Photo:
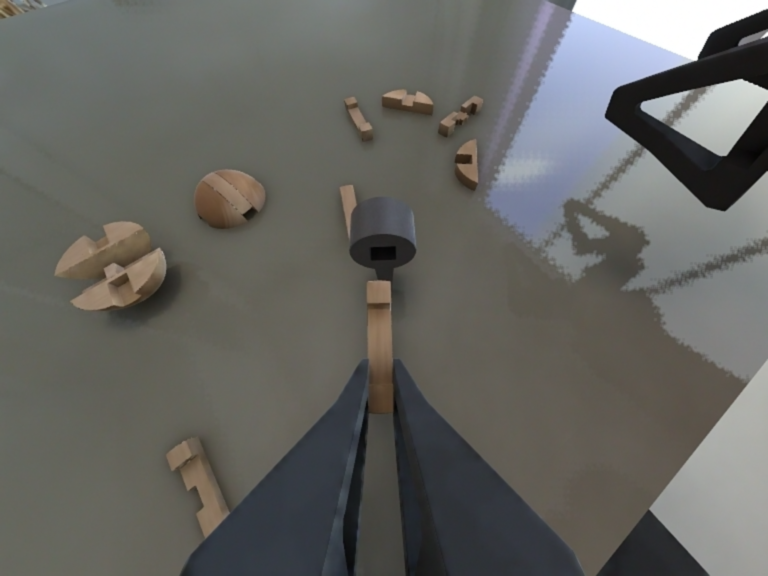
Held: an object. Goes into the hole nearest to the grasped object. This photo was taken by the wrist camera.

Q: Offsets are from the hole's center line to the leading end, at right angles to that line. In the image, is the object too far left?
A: Yes
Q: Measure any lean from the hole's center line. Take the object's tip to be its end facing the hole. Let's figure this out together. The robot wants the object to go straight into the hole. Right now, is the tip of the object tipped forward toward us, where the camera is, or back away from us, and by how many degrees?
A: Forward toward us, 8 degrees.
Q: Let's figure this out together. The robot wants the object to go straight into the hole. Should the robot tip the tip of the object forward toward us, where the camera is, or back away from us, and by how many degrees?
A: Back away from us, 8 degrees.
